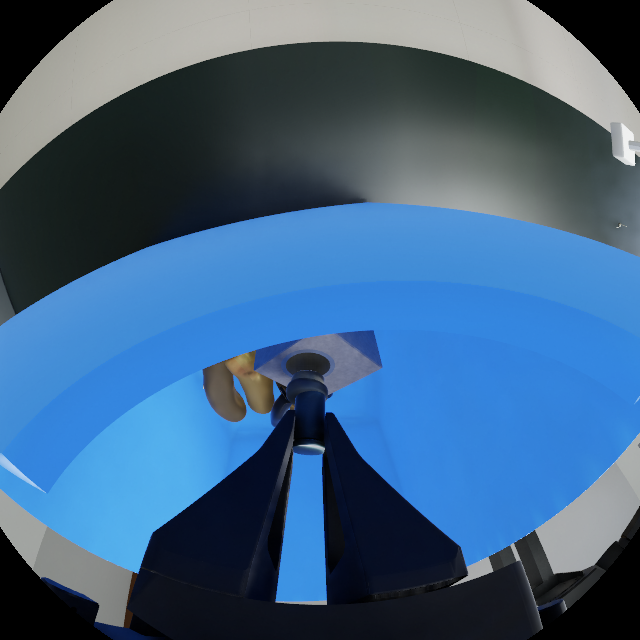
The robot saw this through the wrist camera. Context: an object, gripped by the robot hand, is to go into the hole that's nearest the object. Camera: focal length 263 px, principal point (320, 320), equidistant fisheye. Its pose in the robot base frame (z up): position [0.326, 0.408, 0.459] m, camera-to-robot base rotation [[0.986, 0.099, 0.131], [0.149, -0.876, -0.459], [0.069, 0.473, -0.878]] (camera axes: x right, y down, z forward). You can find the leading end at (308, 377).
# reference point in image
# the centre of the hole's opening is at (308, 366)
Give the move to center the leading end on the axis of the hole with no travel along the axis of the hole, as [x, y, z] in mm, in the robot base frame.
[0.1, -0.2, -0.1]

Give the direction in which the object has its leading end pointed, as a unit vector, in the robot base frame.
[0.05, 0.30, -0.95]

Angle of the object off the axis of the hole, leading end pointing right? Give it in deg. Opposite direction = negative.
+5

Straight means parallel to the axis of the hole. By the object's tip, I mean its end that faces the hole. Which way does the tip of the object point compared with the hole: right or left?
Right

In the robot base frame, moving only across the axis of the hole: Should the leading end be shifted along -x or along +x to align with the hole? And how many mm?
0.1 mm +x

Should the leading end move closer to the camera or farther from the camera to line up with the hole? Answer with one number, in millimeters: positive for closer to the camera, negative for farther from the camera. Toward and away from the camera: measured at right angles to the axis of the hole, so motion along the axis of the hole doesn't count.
-0.2

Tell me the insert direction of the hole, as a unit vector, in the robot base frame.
[-0.03, 0.29, -0.96]

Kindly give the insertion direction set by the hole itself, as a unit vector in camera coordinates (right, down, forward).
[-0.05, -0.71, 0.71]

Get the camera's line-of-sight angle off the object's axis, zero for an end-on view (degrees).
58

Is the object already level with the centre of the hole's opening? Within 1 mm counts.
No

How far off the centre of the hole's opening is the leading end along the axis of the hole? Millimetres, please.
6.2 mm

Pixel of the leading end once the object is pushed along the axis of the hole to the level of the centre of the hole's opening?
(307, 366)
